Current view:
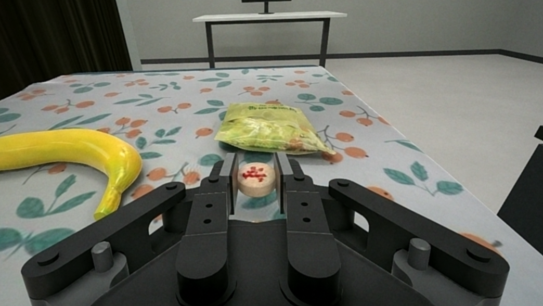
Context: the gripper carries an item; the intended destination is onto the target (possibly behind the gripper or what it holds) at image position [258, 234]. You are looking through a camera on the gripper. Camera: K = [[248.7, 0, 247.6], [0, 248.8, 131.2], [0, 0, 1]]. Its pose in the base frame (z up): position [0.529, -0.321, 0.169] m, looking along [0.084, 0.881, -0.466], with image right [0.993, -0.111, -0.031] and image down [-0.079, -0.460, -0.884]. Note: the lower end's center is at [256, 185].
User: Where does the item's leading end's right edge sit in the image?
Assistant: [276, 184]

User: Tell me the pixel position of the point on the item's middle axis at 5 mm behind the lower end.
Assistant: [256, 178]

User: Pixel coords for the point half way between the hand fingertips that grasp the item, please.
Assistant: [256, 170]

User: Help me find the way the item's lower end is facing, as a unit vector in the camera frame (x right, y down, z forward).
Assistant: [0.04, 0.89, 0.46]

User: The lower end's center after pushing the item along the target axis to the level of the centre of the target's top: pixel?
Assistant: [257, 216]

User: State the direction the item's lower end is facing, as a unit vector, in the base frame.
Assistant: [0.01, -0.01, -1.00]

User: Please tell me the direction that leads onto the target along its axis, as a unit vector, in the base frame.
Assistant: [0.00, 0.00, -1.00]

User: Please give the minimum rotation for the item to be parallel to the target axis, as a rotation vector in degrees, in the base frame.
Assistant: [1, 0, 0]

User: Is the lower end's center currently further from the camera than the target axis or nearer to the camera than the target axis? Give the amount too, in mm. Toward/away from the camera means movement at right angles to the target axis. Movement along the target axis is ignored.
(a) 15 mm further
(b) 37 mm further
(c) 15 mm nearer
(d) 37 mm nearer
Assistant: a

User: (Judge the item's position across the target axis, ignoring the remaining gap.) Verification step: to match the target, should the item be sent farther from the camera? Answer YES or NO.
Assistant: NO
